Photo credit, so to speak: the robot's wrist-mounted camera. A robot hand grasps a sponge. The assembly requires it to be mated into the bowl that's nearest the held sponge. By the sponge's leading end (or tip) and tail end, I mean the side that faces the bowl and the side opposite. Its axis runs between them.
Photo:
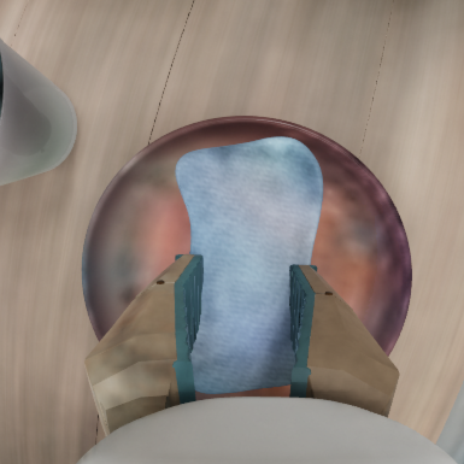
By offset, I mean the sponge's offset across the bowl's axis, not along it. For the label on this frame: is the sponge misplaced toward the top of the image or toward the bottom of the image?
Top
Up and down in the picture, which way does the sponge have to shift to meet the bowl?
Down
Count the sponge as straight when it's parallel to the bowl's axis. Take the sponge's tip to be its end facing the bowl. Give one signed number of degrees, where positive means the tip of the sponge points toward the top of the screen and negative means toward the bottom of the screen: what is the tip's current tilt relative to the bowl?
-11
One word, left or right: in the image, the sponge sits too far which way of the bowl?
right
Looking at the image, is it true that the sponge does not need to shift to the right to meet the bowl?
Yes
